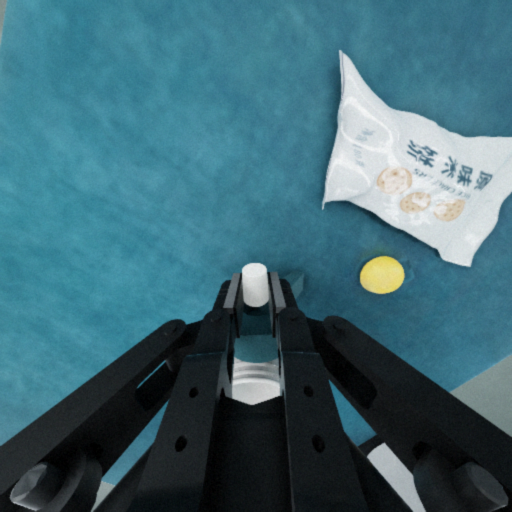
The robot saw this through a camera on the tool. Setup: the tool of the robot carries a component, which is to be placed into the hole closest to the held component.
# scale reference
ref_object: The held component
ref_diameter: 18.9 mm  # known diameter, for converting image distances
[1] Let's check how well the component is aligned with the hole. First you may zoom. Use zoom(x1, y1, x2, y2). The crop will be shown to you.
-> zoom(200, 260, 330, 390)
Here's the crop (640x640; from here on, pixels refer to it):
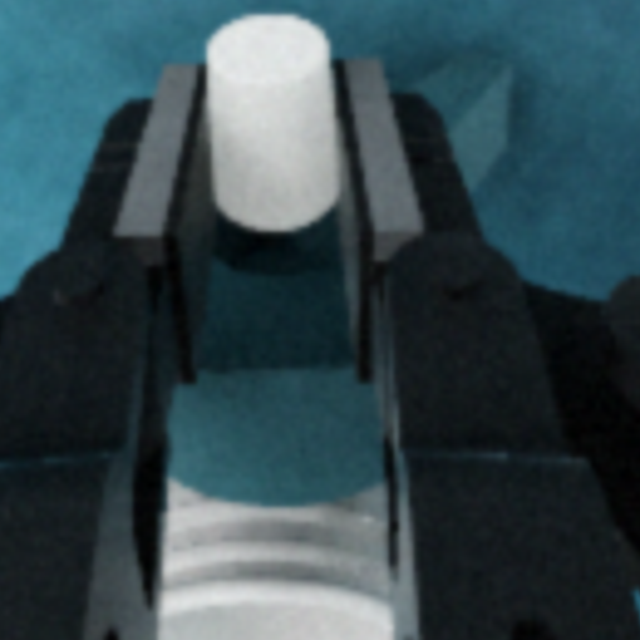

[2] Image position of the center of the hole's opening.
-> [278, 226]

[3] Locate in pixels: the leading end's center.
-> [276, 181]

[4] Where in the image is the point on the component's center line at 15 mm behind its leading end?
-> [271, 102]

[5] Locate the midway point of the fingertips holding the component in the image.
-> [275, 142]

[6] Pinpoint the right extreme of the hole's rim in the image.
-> [353, 222]

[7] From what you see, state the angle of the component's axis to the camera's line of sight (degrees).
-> 45

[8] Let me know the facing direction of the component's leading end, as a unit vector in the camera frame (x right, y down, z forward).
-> [0.05, 0.86, 0.51]

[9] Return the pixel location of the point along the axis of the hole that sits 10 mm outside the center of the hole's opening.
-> [275, 173]

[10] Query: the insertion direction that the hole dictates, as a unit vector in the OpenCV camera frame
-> [0.05, 0.95, 0.30]

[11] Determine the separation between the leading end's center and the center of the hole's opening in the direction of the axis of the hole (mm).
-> 15.1

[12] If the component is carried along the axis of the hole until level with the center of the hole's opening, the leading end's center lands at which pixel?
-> [281, 268]

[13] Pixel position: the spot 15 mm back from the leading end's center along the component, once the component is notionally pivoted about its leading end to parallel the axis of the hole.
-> [271, 88]

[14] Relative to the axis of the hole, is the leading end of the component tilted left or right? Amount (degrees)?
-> 0 degrees

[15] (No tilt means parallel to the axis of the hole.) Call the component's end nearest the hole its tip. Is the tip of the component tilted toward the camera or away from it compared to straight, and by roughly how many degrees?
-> Away from the camera, 13°

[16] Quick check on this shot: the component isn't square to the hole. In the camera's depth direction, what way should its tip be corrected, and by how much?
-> Toward the camera, 13°

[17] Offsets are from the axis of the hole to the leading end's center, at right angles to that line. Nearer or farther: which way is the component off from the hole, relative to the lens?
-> Nearer

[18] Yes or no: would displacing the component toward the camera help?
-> No
